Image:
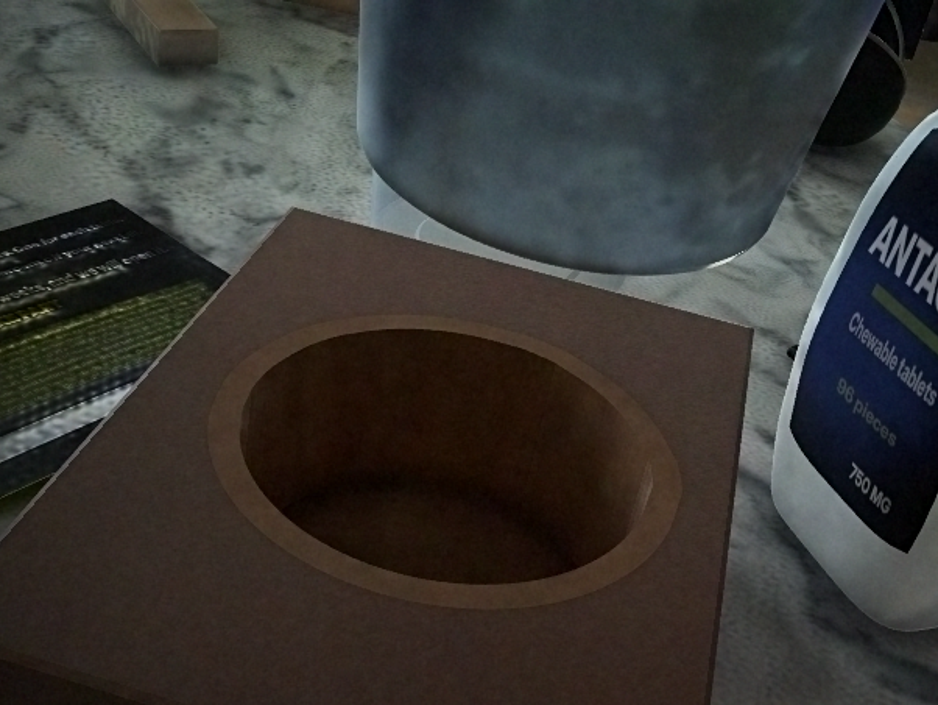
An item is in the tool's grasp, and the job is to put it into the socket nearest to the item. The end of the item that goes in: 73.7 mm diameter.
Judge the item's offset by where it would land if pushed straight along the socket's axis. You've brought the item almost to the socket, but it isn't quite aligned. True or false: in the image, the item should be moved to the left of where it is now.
True
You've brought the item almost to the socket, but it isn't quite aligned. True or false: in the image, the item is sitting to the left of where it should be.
False
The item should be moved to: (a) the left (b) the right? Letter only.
a
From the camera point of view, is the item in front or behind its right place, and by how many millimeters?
In front, 4 mm
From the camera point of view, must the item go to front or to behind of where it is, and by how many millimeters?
To behind, 4 mm
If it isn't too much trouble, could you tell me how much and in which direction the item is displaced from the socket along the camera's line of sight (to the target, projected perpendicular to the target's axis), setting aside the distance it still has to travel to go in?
4 mm toward the camera
